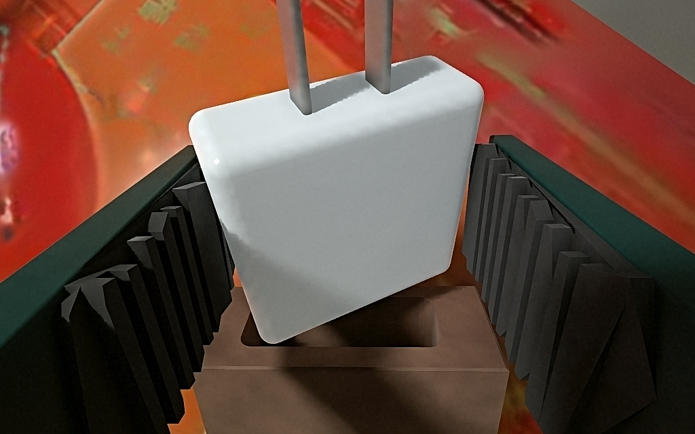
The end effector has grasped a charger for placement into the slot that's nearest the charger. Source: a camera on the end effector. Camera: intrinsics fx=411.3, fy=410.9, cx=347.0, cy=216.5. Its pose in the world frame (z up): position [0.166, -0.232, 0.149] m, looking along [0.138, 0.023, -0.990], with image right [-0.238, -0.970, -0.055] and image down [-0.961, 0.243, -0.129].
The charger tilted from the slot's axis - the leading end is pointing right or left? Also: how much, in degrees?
1° right
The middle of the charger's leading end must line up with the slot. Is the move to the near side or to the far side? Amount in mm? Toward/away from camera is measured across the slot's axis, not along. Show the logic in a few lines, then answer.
Leading end at [350, 283], slot at [341, 320]
Gap along the axis ≈ 10.7 mm
Pushed straight in, it lands at [351, 320]
Its miss has a component of 0.9 px to the near side
Scale that way ≈ 2.84 px/mm
Offset = 0.9 / 2.84 = 0.3 mm
So: 0.3 mm to the far side
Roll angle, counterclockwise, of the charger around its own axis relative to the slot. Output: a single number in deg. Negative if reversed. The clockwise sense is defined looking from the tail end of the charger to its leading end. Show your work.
Across its leading end, its midline runs from [257, 321] to [431, 250]
Matched to the slot, that would run from [255, 283] to [447, 283]
So it's rolled about 27° counterclockwise
So: 27
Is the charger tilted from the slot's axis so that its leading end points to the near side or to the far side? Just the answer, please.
Far side
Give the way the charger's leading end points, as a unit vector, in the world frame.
[-0.62, 0.16, -0.77]
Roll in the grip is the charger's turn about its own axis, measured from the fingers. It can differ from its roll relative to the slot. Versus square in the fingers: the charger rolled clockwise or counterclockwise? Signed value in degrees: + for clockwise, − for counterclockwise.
-25
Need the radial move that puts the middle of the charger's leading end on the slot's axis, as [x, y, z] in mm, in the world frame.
[0.7, 2.4, -0.1]
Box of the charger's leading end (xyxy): [247, 230, 450, 351]
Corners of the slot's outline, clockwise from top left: [256, 297], [432, 297], [444, 347], [237, 346]
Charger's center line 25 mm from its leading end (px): [345, 199]
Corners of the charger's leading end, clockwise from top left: [247, 294], [414, 230], [450, 272], [268, 351]
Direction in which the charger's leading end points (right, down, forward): [0.04, 0.73, 0.68]
